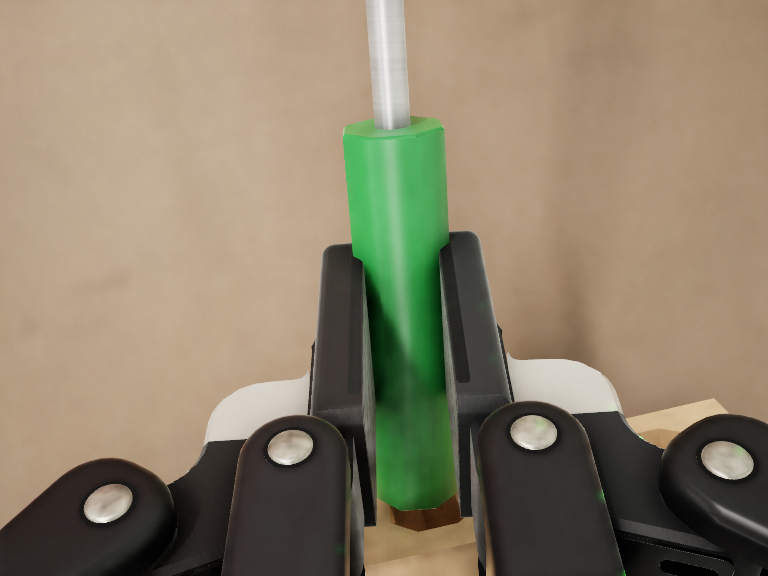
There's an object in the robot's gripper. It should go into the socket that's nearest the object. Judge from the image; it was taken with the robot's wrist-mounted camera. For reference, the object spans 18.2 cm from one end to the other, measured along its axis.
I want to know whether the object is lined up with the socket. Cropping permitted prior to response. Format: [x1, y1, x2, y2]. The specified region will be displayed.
[150, 116, 610, 576]
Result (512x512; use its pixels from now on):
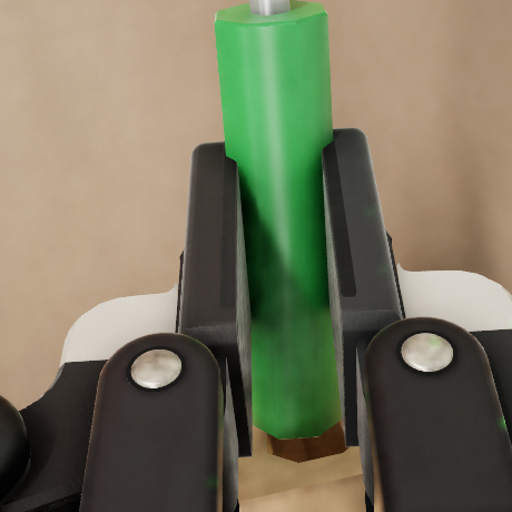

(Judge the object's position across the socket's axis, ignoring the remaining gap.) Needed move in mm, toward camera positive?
3 mm

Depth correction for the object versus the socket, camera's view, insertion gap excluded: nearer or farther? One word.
nearer

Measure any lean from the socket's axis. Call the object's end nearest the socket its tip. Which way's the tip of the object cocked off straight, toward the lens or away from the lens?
Away

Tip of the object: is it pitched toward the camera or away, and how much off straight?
Away, 8°

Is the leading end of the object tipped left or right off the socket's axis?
Left

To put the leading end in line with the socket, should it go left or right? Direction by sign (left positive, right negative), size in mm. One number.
-2

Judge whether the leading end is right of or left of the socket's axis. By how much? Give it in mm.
2 mm left
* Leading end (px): (296, 411)
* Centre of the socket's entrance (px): (317, 430)
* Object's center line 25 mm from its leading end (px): (286, 261)
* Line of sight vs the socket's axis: 61°
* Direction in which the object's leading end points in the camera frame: [0.07, 0.92, 0.38]
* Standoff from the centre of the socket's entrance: 2 mm
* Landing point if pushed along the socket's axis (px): (299, 423)
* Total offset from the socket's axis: 4 mm
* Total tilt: 12°
